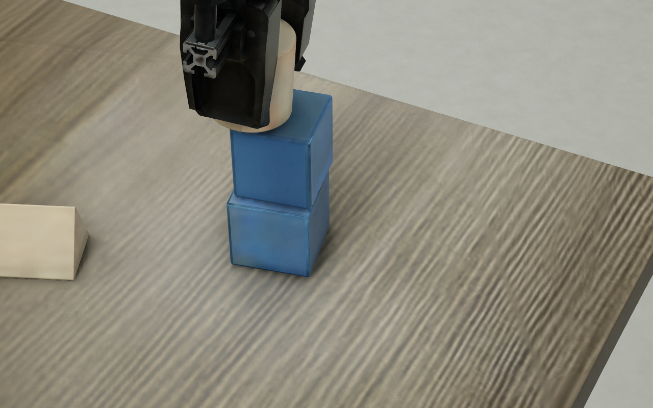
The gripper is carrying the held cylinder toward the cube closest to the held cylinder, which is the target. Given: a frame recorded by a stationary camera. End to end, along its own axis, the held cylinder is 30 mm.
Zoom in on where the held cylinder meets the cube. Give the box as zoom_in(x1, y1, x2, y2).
zoom_in(110, 0, 410, 300)
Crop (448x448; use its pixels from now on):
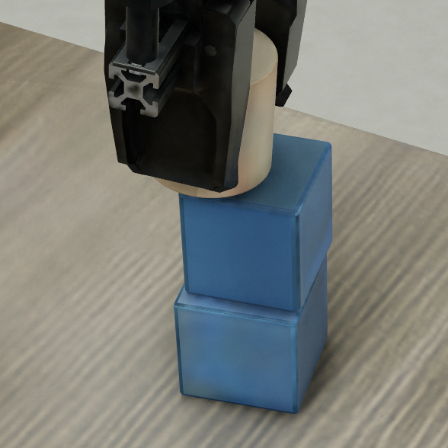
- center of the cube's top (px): [256, 166]
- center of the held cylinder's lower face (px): [208, 161]
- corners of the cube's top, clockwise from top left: [217, 121], [334, 140], [297, 214], [175, 193]
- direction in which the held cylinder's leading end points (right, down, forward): [-0.07, 0.76, 0.64]
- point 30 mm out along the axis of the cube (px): [252, 55]
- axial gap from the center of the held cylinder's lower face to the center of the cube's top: 1.8 mm
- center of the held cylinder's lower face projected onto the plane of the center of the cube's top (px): [208, 167]

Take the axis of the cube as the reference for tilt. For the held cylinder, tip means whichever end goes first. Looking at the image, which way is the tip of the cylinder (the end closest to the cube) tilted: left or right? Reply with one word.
left

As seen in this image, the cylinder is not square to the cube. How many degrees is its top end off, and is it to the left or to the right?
4.2 degrees, to the right

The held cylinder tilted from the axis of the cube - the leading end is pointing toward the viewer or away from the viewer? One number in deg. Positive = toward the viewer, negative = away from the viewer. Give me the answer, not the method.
-0.6

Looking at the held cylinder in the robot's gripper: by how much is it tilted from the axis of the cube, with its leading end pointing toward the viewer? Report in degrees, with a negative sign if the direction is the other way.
-0.6
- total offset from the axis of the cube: 10.9 mm
